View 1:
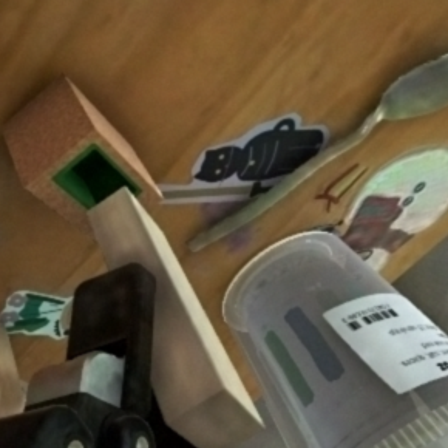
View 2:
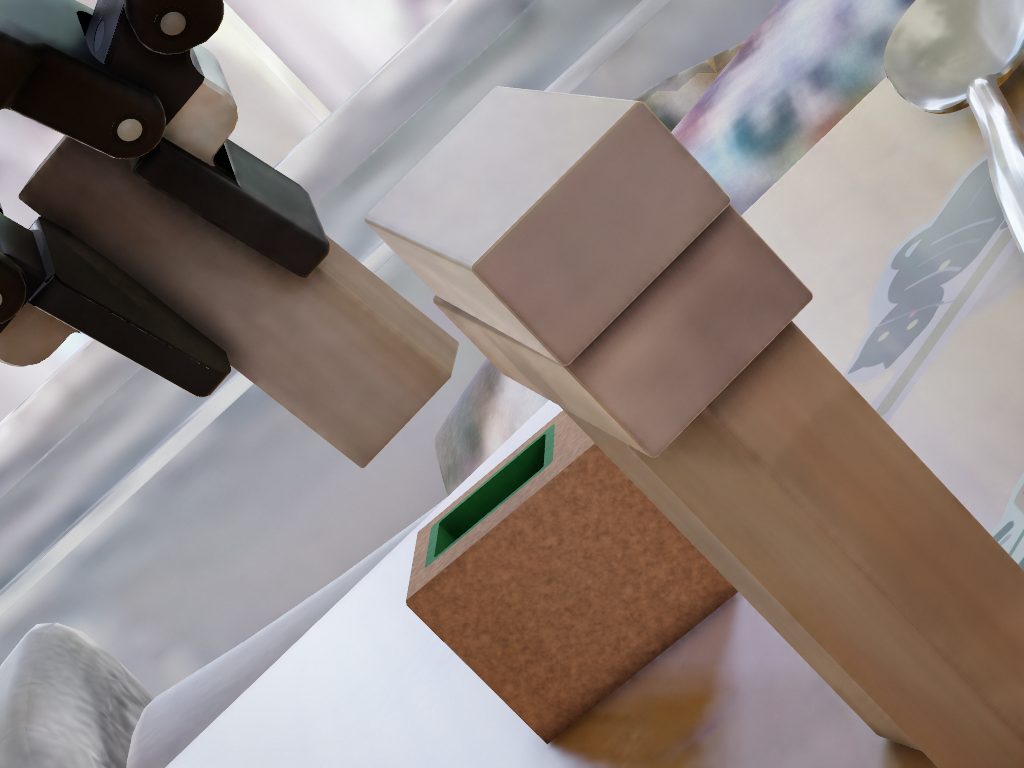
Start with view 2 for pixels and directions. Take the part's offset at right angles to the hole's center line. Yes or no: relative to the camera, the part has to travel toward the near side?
Yes
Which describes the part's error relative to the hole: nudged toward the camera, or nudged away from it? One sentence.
It's nudged away from the camera.
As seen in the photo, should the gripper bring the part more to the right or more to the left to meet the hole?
It should bring it more to the left.
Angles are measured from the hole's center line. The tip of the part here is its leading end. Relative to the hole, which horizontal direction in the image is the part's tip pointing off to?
Right
